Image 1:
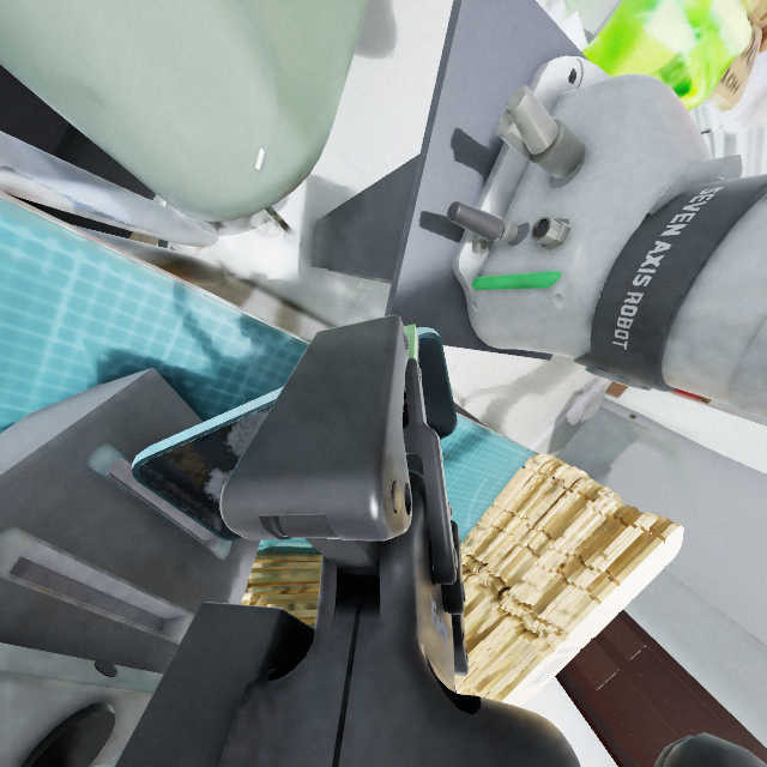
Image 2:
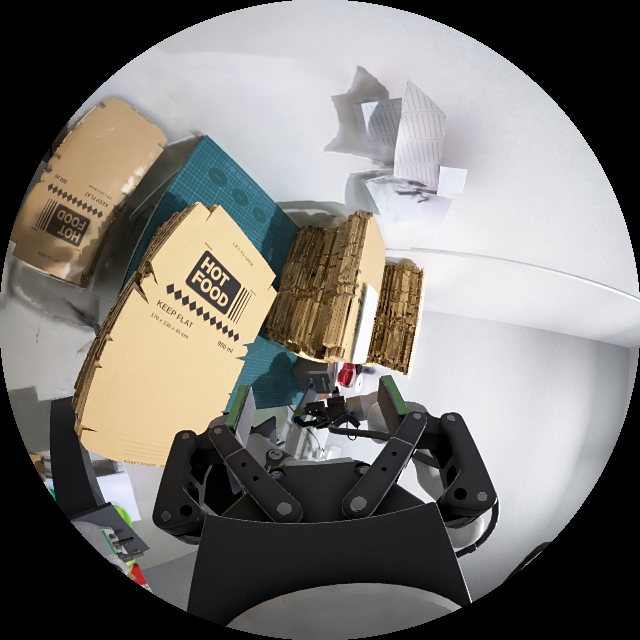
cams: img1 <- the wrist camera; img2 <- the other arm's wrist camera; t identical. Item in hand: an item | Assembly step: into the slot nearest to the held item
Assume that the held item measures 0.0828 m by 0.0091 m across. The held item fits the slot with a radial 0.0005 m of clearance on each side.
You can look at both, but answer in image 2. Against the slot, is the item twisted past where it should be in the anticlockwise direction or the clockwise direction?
anticlockwise

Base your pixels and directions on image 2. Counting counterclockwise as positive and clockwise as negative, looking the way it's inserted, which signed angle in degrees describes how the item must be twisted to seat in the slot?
-2°

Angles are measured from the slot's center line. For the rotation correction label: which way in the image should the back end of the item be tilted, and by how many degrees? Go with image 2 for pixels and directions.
Right, 13°

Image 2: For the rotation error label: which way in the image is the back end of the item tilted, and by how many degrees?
Left, 13°

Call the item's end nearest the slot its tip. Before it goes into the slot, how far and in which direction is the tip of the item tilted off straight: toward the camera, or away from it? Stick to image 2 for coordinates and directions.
5° toward the camera

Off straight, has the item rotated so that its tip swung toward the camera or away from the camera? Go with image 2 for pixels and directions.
Toward the camera

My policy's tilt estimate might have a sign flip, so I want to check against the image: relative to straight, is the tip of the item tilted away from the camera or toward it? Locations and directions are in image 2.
The tip is tilted toward the camera.

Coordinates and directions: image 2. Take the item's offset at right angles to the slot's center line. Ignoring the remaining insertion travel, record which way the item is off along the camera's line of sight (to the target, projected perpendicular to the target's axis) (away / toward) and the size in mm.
Away, 2.1 mm

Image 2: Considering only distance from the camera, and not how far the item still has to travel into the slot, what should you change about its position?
Move it closer to the camera

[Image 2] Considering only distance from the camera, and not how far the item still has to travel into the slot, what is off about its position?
It is too far from the camera

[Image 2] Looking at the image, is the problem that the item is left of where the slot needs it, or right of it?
It's right of it.

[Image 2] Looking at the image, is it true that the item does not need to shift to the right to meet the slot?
Yes
